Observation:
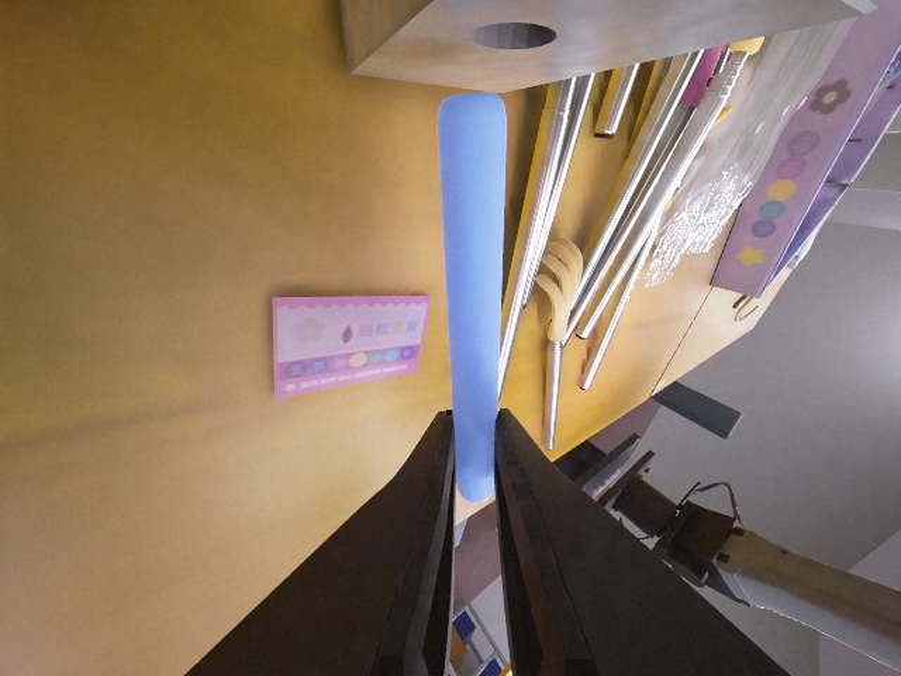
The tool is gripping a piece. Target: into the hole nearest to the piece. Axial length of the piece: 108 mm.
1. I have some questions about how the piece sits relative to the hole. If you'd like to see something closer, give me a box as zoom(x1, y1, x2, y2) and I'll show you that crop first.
zoom(240, 0, 700, 460)
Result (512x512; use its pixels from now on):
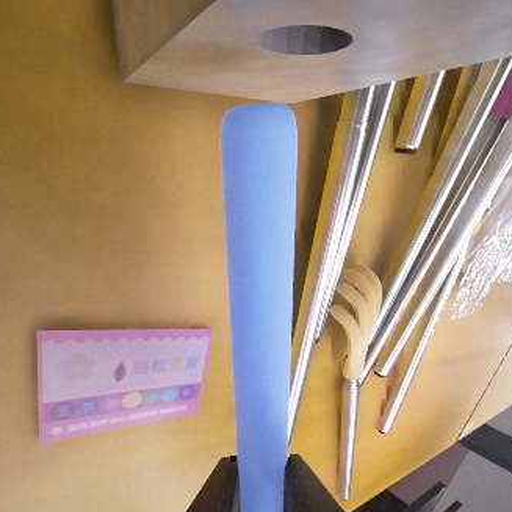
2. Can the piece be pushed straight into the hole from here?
Not yet. Swing the piece's rear end 5 deg to the left and 4 deg away from the viewer, pivoting on its leading end. Move the piece 6.1 mm to the right and 1.8 mm toward the viewer. Then push it straight in.
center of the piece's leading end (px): (257, 111)
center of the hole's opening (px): (303, 41)
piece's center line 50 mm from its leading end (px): (261, 383)
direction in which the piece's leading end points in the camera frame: [-0.05, -0.89, -0.46]
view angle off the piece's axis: 79 deg
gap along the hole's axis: 7.7 mm
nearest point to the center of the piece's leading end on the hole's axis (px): (296, 110)
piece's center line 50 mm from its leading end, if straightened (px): (243, 374)
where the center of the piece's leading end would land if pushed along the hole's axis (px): (261, 45)
